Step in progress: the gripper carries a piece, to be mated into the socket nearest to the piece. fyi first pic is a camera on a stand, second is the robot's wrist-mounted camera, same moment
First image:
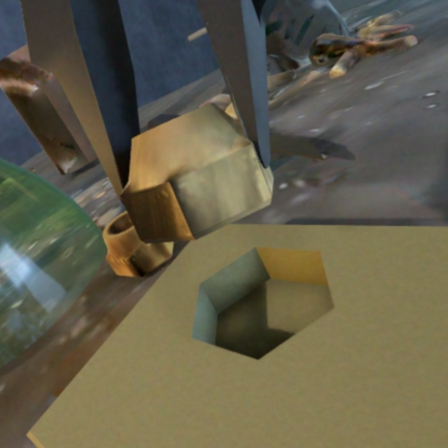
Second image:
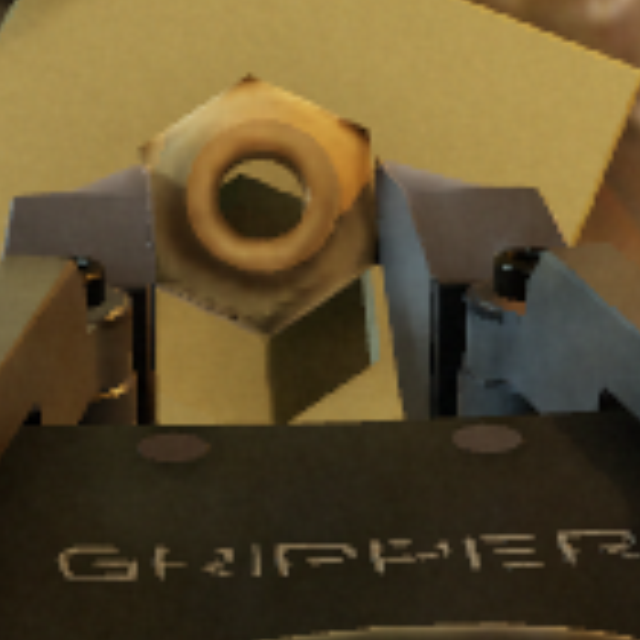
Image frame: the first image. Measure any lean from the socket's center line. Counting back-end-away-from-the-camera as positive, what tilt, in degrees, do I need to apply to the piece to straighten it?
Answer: -14 degrees
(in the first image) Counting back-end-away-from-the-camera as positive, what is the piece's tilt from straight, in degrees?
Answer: 14 degrees
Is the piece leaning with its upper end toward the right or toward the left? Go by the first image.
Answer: Its upper end is leaning toward the right.
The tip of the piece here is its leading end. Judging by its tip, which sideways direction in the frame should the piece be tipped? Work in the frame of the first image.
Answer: Right
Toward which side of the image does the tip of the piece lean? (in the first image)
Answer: Left
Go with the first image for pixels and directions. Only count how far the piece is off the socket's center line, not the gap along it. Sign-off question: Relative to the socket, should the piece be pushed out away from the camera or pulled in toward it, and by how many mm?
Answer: Out away from the camera, 2 mm
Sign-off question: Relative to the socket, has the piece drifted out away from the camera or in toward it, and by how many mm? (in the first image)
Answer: In toward the camera, 2 mm
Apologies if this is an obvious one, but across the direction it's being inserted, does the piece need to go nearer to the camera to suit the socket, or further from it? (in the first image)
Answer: further
